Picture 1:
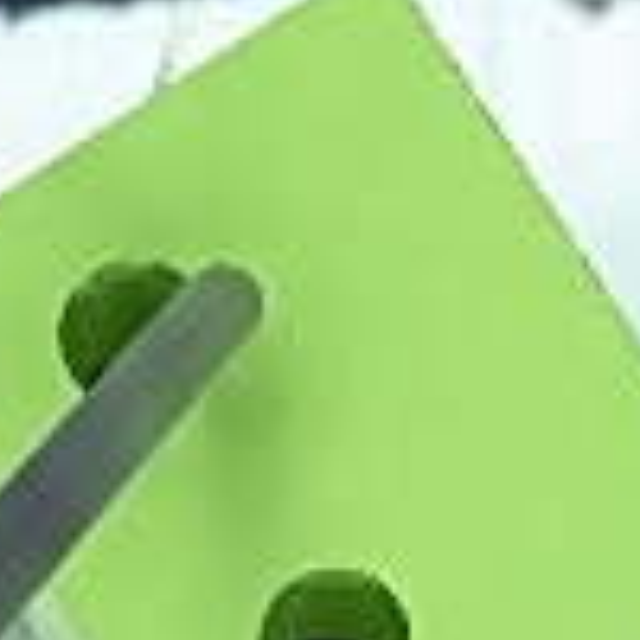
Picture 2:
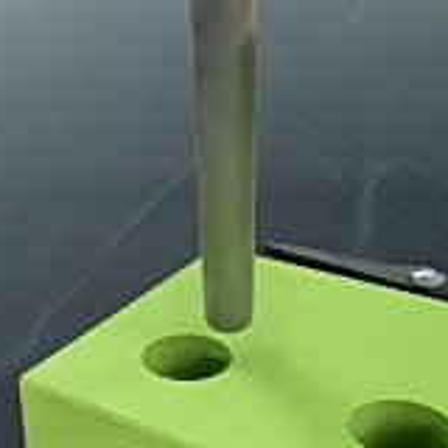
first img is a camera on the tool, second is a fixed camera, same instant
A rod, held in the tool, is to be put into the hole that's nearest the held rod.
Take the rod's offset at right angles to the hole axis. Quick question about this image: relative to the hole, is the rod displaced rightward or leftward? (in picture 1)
It's displaced rightward.
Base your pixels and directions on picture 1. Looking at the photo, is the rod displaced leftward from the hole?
No
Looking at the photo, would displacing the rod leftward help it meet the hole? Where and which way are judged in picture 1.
Yes
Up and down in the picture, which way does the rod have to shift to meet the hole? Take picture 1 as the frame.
Down
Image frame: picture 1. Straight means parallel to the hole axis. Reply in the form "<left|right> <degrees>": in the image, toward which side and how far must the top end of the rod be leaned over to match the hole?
right 9.8
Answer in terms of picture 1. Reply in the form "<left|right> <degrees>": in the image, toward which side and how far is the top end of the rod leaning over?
left 9.8
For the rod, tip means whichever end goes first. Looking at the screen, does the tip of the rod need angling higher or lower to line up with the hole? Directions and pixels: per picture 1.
Lower
